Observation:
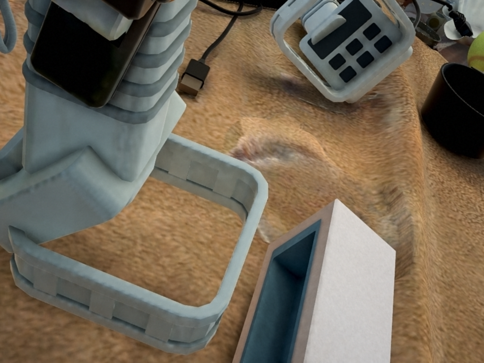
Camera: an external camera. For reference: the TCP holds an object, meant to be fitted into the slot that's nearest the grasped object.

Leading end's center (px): [242, 262]
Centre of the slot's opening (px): [275, 314]
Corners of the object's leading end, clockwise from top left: [272, 186], [225, 312], [209, 349], [255, 225]
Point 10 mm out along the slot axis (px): [255, 298]
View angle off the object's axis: 88°
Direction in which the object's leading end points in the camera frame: [0.93, 0.37, -0.02]
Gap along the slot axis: 20 mm
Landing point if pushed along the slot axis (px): [282, 294]
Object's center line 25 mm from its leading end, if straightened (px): [191, 220]
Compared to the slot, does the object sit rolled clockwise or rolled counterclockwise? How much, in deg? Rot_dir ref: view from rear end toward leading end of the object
6° clockwise
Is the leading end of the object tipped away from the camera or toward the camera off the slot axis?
Toward
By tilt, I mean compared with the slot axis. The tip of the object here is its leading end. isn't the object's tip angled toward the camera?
yes
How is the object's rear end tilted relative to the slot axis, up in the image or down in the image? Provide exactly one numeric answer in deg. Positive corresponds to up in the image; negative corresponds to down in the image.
-17
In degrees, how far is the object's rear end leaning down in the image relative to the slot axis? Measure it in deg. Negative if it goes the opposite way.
17
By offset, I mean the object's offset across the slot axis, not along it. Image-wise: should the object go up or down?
Down
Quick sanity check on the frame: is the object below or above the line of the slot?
Above
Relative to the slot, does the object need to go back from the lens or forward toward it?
Forward toward the lens, 6 mm.
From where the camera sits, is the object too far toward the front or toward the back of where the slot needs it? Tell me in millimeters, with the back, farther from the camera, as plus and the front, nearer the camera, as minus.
+6 mm
